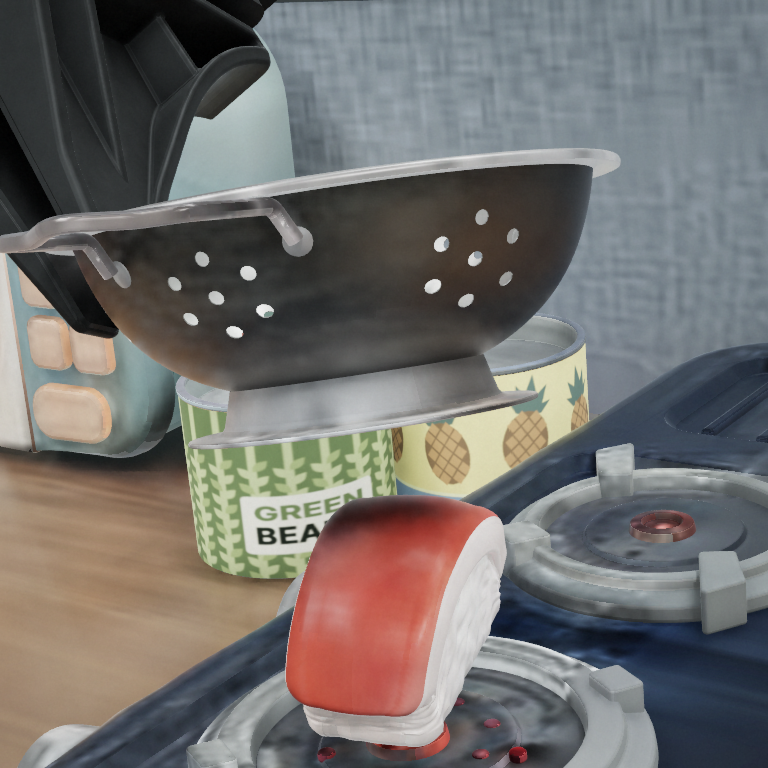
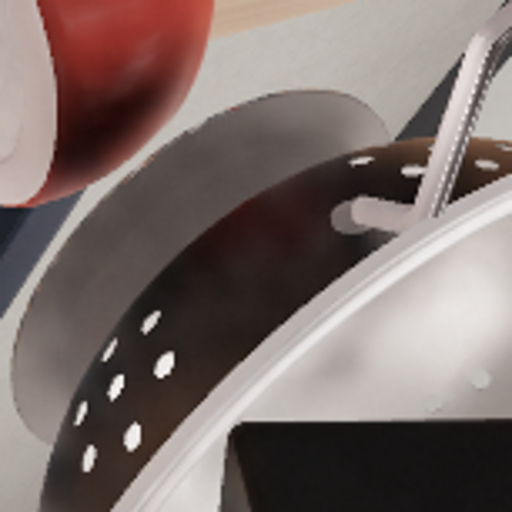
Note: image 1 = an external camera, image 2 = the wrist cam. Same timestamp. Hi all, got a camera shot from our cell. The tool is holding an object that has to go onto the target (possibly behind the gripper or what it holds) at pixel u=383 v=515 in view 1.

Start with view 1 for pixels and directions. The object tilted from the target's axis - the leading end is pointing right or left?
Right

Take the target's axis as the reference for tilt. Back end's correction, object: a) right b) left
a

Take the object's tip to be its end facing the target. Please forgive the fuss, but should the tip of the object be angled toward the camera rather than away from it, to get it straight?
No

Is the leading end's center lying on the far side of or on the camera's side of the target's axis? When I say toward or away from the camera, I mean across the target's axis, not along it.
Camera's side

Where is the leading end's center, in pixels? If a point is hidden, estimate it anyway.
[364, 423]

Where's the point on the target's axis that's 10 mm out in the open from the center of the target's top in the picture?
[377, 463]

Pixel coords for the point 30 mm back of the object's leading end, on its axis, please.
[338, 250]

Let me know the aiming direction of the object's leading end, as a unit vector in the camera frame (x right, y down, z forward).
[0.15, 0.99, 0.03]

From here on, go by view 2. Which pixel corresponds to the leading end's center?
[211, 275]

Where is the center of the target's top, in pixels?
[124, 134]

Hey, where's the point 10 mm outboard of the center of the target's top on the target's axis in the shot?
[171, 190]

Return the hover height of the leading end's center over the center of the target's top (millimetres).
20.1 mm

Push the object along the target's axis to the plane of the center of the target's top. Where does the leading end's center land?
[118, 162]

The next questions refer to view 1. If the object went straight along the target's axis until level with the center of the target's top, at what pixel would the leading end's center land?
[375, 531]

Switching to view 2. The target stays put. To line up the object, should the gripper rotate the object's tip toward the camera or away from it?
Rotate the tip 16° toward the camera.
